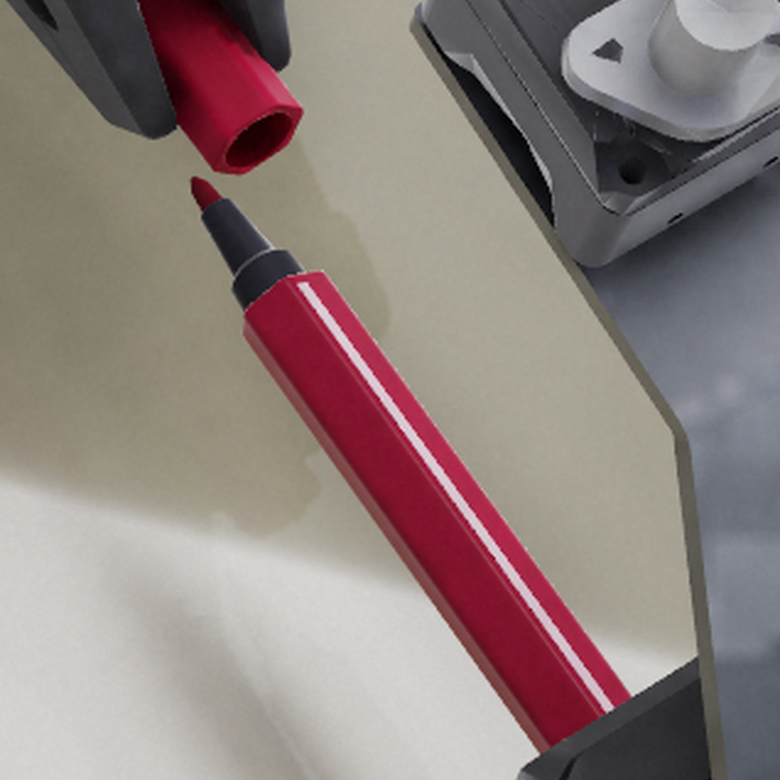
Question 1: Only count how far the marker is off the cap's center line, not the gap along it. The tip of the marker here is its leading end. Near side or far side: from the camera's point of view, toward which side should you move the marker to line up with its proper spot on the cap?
Far side

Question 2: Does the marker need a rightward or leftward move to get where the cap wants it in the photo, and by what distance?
Rightward, 7.8 mm
